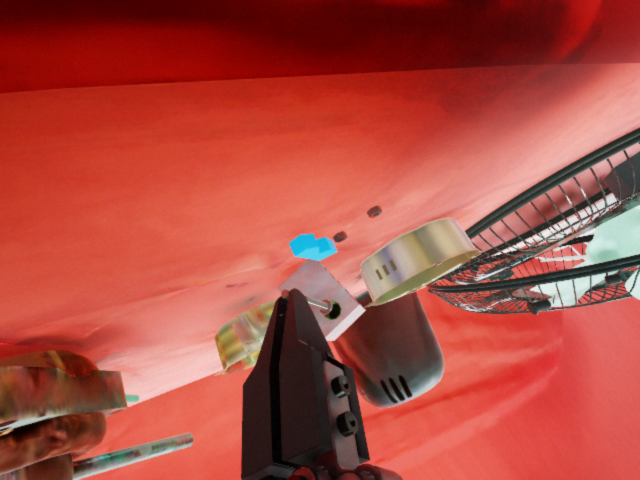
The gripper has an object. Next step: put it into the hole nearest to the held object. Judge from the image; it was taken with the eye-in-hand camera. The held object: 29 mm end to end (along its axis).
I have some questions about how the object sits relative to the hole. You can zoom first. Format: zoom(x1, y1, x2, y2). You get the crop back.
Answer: zoom(280, 260, 380, 360)
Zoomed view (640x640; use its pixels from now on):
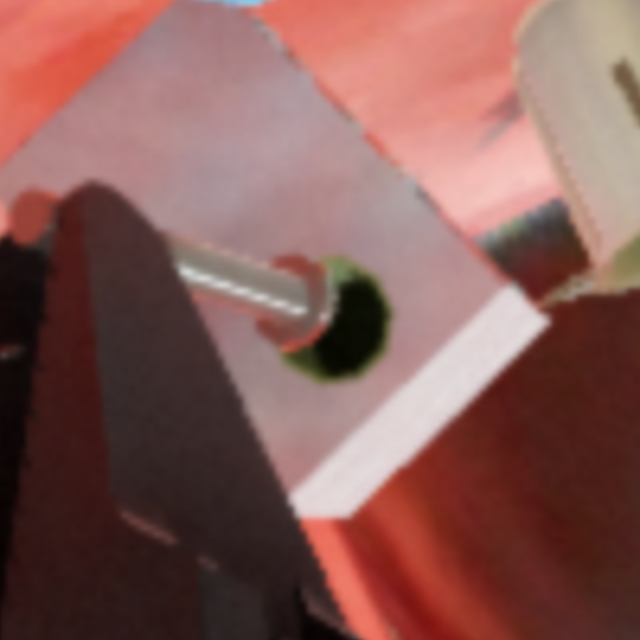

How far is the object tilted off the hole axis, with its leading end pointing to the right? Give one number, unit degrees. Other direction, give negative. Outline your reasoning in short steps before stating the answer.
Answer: Leading end at (309, 306)
20 mm back along its center line: (122, 246)
If it were straight, that would be at (245, 277)
The difference has a component of 130.8 px to the left
At about 16.02 px/mm, that's 130.8 / 16.02 = 8.2 mm
Its back end leans asin(8.2 / 20) = 24° that way, so its leading end points to the right
So: 24

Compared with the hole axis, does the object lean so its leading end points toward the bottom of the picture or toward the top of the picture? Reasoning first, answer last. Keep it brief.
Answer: Leading end at (309, 306)
20 mm back along its center line: (122, 246)
If it were straight, that would be at (245, 277)
The difference has a component of 37.3 px toward the top of the picture
At about 16.64 px/mm, that's 37.3 / 16.64 = 2.2 mm
Its back end leans asin(2.2 / 20) = 6° that way, so its leading end points toward the bottom of the picture
So: down

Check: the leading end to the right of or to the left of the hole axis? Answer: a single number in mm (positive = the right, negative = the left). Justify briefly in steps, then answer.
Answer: Leading end at (309, 306), hole at (330, 319)
Gap along the axis ≈ 23.5 mm
Pushed straight in, it lands at (366, 332)
Its miss has a component of 35.9 px to the right
Scale that way ≈ 12.68 px/mm
Offset = 35.9 / 12.68 = 2.8 mm
So: 2.8
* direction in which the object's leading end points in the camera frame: [0.59, 0.32, 0.74]
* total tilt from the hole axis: 25°
